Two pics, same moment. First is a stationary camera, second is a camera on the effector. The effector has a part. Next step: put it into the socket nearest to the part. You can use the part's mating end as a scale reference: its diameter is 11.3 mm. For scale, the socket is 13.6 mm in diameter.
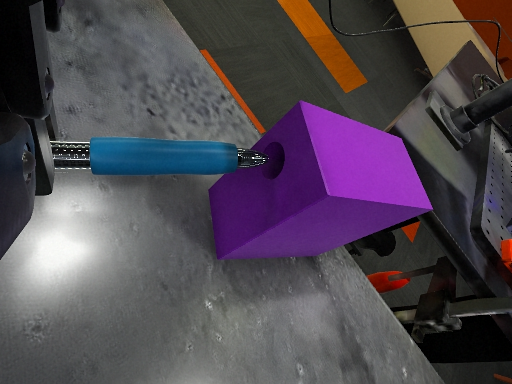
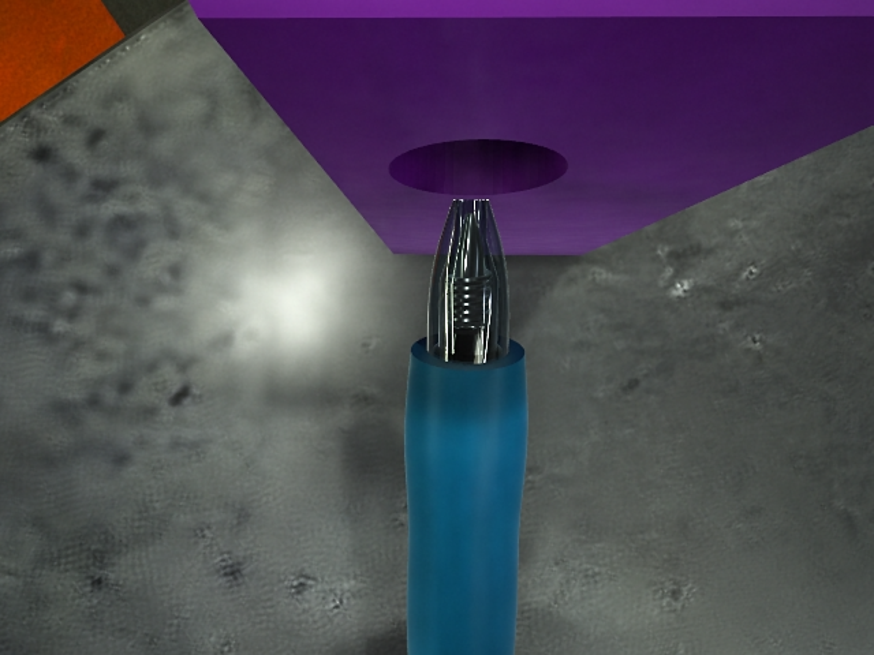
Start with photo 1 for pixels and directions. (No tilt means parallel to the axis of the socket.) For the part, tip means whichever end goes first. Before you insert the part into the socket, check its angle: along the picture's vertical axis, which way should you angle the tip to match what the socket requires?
Down
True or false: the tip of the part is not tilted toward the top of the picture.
False
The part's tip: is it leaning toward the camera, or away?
toward
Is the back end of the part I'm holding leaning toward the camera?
No.
